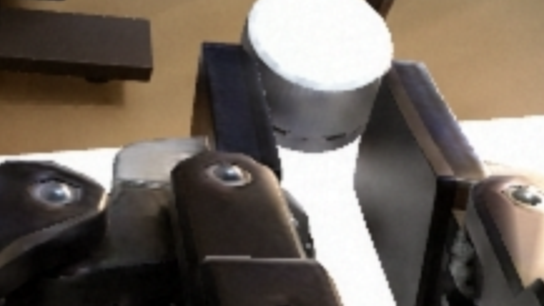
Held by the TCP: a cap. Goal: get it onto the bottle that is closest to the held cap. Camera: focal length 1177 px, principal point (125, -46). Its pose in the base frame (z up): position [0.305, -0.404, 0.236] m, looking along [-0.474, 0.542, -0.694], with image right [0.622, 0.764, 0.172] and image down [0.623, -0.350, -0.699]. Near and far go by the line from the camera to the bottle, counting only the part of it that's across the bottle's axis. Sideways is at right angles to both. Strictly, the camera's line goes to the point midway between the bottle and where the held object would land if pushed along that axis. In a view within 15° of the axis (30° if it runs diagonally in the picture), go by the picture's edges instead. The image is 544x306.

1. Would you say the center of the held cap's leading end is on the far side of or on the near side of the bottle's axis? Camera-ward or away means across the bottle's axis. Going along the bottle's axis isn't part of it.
near side
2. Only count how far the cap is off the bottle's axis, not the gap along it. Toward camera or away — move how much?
2.2 mm away from the camera.
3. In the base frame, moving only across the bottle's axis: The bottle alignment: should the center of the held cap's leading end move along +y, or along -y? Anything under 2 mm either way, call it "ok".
+y
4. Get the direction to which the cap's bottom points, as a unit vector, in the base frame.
[0.05, 0.07, -1.00]
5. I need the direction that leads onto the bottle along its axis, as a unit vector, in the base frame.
[0.00, 0.00, -1.00]
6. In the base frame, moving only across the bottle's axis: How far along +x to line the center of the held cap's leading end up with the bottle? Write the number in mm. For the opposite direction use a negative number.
1.7
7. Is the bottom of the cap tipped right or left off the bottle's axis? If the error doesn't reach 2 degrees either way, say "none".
right
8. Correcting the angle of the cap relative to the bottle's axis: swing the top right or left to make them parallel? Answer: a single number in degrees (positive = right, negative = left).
4
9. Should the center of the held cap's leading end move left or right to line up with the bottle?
right
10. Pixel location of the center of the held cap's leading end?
(300, 94)
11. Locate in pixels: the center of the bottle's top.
(264, 220)
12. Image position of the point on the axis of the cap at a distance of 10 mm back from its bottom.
(314, 50)
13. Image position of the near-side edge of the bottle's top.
(247, 257)
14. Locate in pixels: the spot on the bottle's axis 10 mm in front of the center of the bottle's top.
(279, 187)
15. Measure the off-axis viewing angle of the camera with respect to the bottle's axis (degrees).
36
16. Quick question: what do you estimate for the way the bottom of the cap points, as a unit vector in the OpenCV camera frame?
[-0.09, 0.70, 0.71]
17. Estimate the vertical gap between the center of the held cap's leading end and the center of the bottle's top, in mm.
34.8
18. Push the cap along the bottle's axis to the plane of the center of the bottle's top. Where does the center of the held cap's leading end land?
(243, 222)
